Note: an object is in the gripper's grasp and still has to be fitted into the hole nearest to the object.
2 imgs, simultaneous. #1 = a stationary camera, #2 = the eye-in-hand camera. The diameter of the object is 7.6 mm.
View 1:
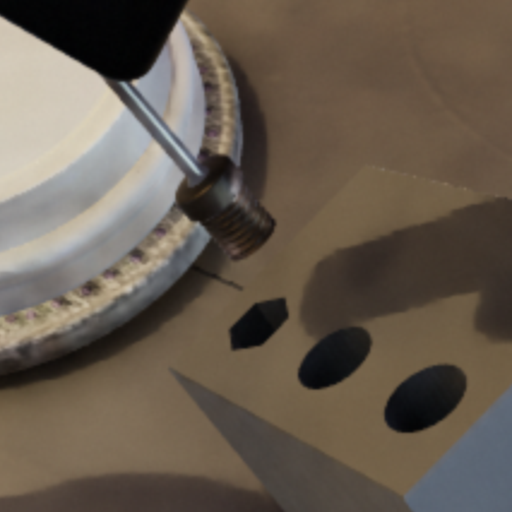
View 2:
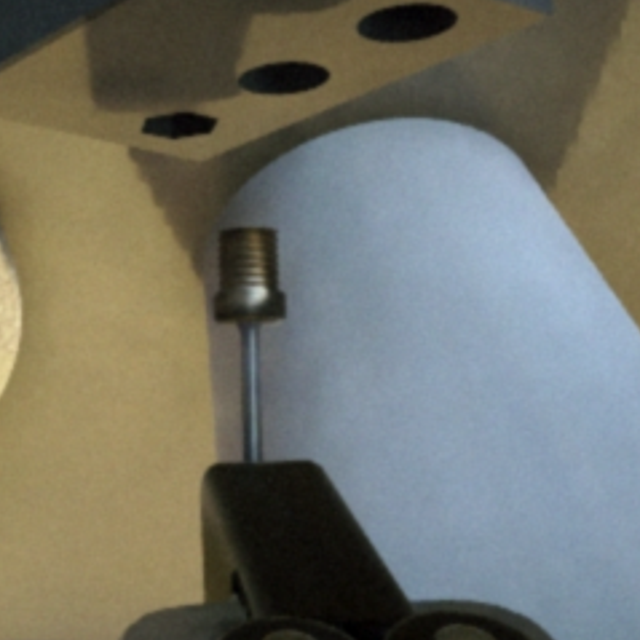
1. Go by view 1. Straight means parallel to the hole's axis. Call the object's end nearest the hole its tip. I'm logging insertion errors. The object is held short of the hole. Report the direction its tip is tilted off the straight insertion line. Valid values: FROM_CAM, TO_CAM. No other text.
TO_CAM
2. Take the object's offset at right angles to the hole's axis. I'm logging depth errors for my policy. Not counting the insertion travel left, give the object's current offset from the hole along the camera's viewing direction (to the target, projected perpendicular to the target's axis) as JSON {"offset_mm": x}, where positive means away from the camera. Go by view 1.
{"offset_mm": 5.0}
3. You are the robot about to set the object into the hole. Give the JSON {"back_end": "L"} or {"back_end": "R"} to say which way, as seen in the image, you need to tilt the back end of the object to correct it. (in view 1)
{"back_end": "R"}
